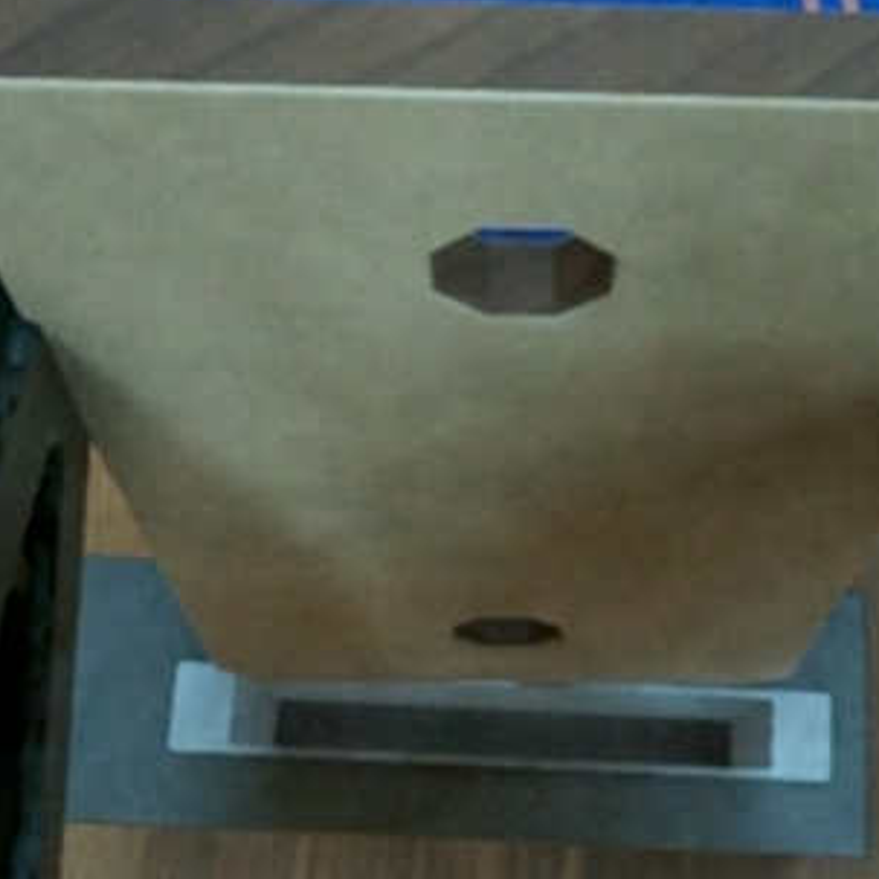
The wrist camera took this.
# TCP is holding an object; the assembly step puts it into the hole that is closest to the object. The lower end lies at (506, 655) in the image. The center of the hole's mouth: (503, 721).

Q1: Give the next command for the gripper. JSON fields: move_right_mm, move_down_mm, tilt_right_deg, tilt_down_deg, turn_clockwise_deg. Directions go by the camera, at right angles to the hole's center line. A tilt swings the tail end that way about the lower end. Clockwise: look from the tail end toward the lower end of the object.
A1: {"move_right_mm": -0.2, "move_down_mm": 5.8, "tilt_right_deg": 0, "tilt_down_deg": 10, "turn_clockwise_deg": 2}
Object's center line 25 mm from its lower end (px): (509, 577)
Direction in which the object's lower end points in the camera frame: [-0.05, 0.46, 0.88]
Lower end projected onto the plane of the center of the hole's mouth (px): (506, 668)
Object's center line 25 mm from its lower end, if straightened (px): (506, 623)
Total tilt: 10 degrees
